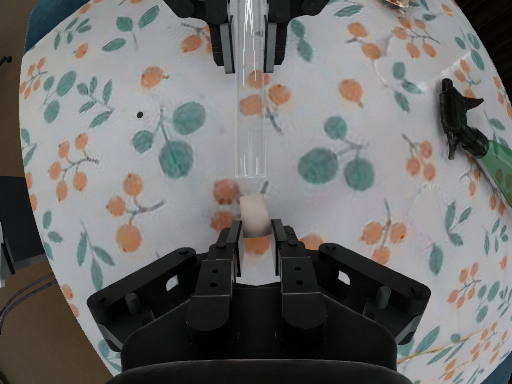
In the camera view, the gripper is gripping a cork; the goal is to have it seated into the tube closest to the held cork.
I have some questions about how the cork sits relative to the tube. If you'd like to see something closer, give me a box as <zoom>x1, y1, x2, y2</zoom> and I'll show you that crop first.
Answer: <zoom>210, 150, 310, 250</zoom>
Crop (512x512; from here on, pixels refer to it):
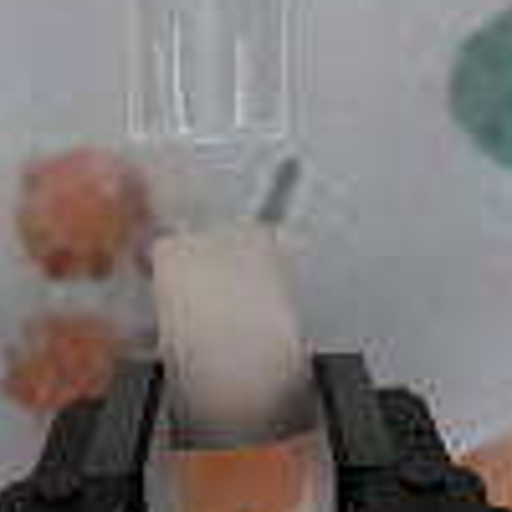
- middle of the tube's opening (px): (208,138)
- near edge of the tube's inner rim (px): (208,134)
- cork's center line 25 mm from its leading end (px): (242,424)
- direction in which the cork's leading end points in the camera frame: [-0.16, -0.98, 0.07]
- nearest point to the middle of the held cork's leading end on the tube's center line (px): (210,233)
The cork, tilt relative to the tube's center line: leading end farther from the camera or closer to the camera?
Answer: farther
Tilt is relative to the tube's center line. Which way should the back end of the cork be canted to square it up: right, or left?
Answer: It should be canted left.
